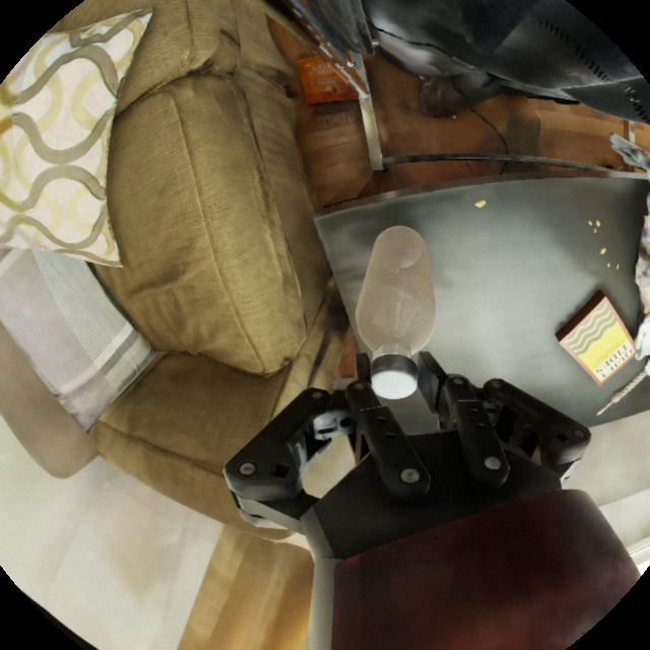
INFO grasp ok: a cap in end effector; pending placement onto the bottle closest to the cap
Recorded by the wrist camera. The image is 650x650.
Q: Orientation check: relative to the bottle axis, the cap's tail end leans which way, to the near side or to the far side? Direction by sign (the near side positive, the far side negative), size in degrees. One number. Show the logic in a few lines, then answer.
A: Leading end at (393, 369)
10 mm back along its center line: (392, 382)
If it were straight, that would be at (392, 381)
The difference has a component of 0.9 px to the far side
At about 1.1 px/mm, that's 0.9 / 1.1 = 0.8 mm
Its tail end leans asin(0.8 / 10) = 5° that way, so its leading end points to the near side
Answer: -5
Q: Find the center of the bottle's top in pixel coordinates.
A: (390, 366)
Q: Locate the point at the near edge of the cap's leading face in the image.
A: (395, 353)
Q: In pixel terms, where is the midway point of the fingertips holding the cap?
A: (392, 366)
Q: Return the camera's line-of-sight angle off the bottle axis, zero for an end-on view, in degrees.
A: 46
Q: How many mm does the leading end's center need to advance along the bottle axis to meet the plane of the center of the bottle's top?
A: 2.2 mm
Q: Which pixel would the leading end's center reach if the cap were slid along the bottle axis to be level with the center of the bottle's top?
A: (393, 366)
